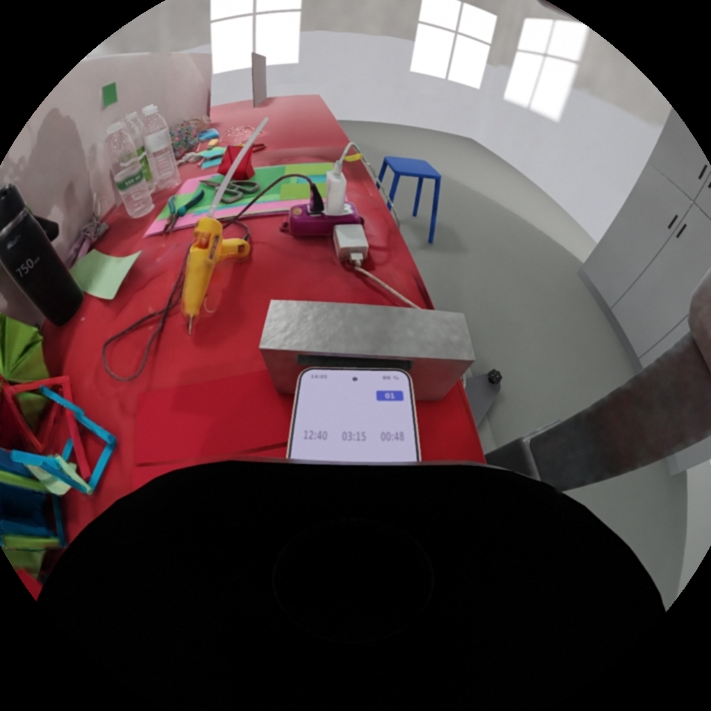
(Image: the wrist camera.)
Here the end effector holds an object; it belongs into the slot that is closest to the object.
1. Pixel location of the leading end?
[355, 371]
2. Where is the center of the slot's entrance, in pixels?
[355, 363]
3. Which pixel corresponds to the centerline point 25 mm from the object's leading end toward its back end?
[354, 401]
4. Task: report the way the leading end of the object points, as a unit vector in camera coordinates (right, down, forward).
[0.01, -0.76, 0.64]
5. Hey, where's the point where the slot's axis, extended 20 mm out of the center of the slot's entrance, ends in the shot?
[354, 388]
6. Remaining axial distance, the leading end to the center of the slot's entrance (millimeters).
4.7 mm
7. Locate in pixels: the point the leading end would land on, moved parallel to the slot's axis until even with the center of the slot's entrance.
[355, 365]
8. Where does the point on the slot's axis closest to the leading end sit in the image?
[355, 368]
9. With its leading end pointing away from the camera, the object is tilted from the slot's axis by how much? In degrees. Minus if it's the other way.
9
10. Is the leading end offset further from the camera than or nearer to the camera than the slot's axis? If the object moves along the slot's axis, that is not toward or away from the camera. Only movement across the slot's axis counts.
Further
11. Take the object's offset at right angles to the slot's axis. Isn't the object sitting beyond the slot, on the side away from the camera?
Yes
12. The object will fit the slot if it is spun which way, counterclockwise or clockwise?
clockwise
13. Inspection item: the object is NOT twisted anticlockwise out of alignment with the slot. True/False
False
